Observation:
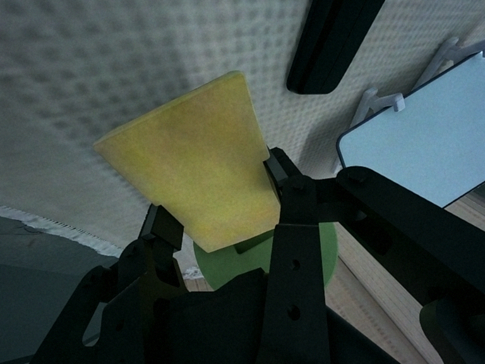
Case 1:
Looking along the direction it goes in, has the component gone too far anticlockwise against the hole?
No
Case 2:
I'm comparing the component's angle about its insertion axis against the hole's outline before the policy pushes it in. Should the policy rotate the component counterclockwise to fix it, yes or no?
Yes.
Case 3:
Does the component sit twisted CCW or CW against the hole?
It sits twisted 15° CW.
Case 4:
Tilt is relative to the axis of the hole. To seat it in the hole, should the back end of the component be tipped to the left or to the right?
right
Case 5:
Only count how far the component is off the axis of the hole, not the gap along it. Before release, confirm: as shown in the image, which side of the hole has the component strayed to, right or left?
Left
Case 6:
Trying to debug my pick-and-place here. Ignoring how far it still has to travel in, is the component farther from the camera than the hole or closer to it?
Closer
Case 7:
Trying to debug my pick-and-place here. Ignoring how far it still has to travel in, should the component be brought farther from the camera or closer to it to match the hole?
Farther
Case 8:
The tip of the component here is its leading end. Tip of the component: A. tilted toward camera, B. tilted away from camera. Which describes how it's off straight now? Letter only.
A
